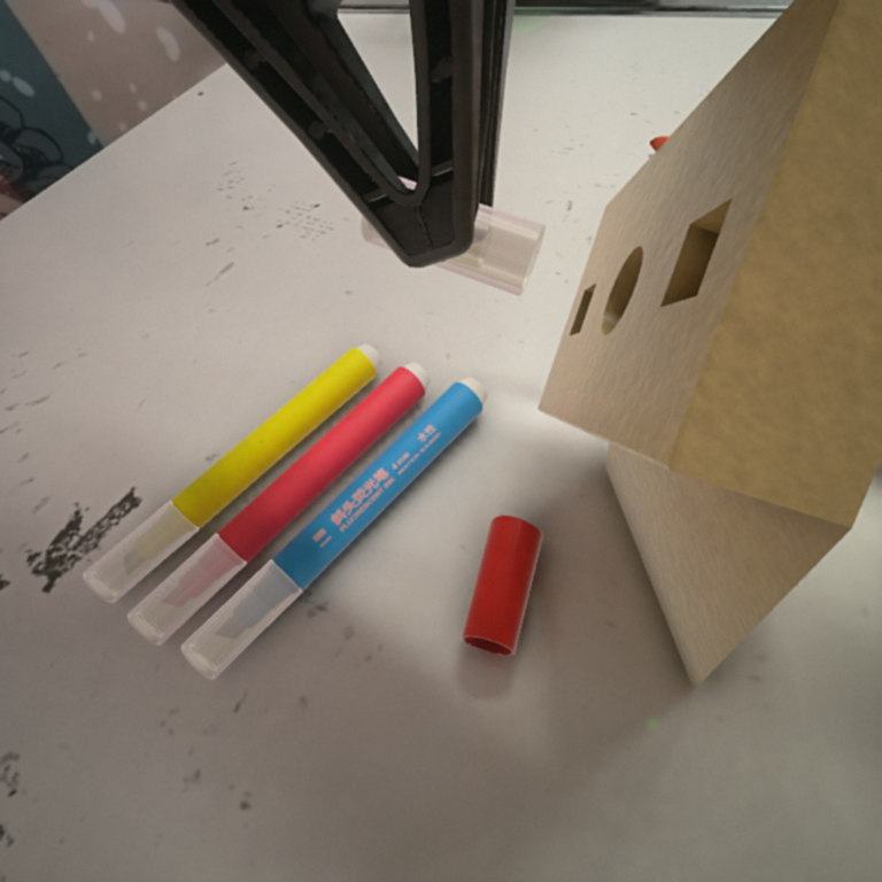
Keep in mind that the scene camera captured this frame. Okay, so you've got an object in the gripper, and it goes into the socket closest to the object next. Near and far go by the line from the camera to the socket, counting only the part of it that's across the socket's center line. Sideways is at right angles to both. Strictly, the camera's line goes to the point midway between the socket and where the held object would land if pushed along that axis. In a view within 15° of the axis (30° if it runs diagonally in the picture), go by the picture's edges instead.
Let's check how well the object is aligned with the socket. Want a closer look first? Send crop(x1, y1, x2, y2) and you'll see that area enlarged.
crop(400, 190, 700, 490)
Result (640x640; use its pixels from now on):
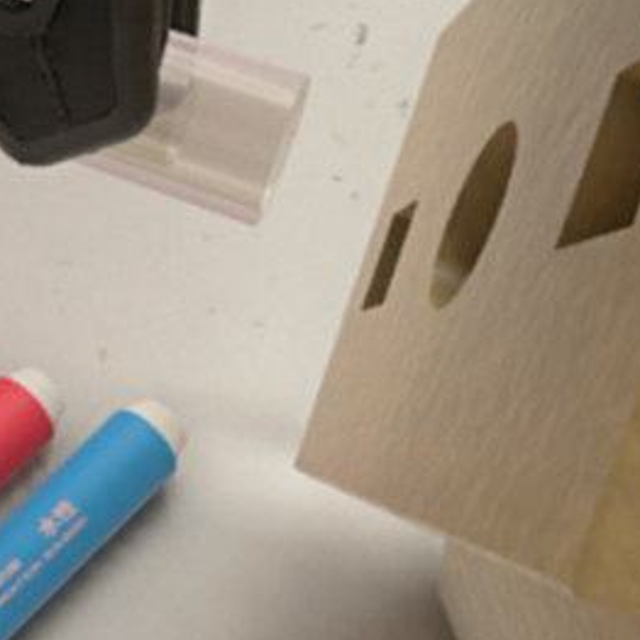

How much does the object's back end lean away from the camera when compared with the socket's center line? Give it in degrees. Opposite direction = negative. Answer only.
9

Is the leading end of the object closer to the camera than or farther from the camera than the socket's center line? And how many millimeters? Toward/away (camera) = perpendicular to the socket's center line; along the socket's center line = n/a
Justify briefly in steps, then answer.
Leading end at (282, 153), socket at (471, 218)
Gap along the axis ≈ 20.2 mm
Pushed straight in, it lands at (476, 215)
Its miss has a component of 3.6 px closer to the camera
Scale that way ≈ 2.32 px/mm
Offset = 3.6 / 2.32 = 1.6 mm
Final answer: 1.6 mm closer

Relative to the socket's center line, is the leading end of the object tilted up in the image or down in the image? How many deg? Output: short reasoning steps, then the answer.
Leading end at (282, 153)
10 mm back along its center line: (188, 121)
If it were straight, that would be at (187, 122)
The difference has a component of 1.8 px up in the image
At about 10.65 px/mm, that's 1.8 / 10.65 = 0.2 mm
Its back end leans asin(0.2 / 10) = 1° that way, so its leading end points down in the image
Final answer: 1° down

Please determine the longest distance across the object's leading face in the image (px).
162

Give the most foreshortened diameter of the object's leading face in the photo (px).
12

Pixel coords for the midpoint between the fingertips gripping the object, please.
(103, 123)

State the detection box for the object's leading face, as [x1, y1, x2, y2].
[255, 75, 311, 228]

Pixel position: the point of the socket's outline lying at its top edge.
(510, 120)

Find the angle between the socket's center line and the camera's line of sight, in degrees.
77

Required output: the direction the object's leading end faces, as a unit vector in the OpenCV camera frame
[0.92, 0.36, -0.12]

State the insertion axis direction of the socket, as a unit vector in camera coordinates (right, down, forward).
[0.95, 0.30, 0.02]

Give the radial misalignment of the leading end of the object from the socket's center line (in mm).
1.6
